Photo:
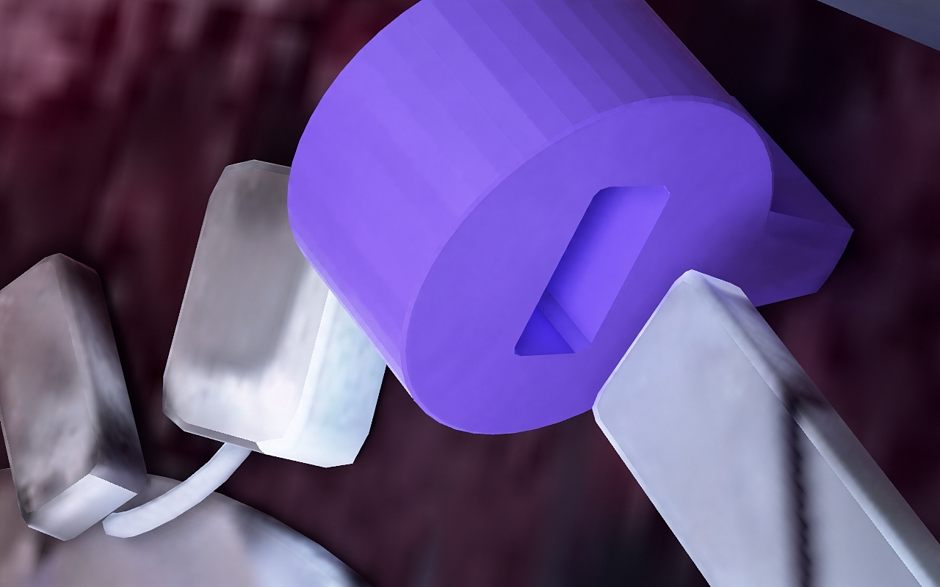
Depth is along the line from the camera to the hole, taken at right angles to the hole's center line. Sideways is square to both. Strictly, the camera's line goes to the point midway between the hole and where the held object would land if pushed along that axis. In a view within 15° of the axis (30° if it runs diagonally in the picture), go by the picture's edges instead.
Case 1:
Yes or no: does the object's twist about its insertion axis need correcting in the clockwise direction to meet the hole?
No
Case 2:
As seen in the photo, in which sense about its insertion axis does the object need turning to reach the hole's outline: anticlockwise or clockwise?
anticlockwise
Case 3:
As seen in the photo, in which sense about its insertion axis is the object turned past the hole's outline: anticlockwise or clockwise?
clockwise
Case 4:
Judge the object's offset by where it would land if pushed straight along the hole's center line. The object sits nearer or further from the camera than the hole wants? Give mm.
Further, 5 mm.
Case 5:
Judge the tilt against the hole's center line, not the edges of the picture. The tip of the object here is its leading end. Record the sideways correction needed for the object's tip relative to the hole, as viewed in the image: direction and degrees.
Left, 2°
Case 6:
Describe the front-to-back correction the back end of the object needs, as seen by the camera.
Leaning away from the camera
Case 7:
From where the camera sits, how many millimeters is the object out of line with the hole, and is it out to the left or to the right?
1 mm, to the right
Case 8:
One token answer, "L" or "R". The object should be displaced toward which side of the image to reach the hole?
L
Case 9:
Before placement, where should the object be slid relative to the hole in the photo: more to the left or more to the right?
It should be slid more to the left.
